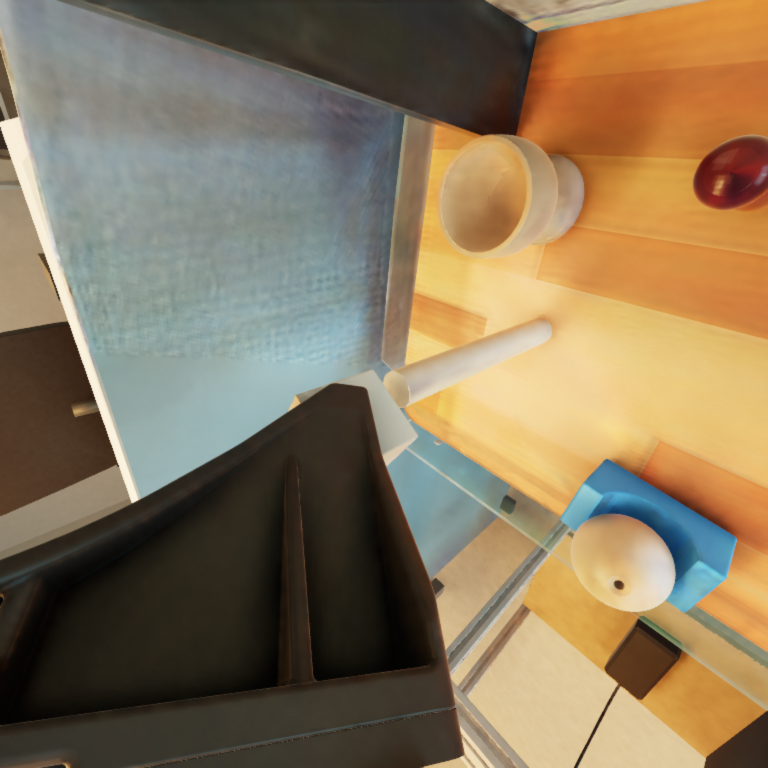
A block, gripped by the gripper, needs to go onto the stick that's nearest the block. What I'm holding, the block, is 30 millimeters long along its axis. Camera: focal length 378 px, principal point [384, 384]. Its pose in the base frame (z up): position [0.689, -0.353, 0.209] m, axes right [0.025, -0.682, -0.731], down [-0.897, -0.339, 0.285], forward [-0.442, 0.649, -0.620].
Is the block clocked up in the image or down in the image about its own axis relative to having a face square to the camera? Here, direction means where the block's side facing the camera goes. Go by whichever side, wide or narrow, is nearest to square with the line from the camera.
Up
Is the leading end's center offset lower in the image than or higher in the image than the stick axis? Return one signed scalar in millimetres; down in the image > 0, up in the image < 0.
8
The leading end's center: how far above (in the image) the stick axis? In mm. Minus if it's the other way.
-8
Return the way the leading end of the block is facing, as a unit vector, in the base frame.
[-0.01, -0.01, -1.00]
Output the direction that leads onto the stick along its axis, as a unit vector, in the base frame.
[0.00, 0.00, -1.00]
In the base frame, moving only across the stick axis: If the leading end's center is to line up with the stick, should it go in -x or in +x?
+x
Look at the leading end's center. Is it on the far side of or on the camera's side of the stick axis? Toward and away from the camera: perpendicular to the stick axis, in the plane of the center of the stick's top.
Camera's side
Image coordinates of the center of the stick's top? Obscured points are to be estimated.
[395, 389]
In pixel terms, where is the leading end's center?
[378, 421]
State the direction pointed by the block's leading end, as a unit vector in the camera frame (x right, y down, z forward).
[0.74, -0.28, 0.62]
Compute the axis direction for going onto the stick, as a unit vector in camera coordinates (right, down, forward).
[0.73, -0.28, 0.62]
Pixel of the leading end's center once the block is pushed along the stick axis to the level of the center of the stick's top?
[407, 407]
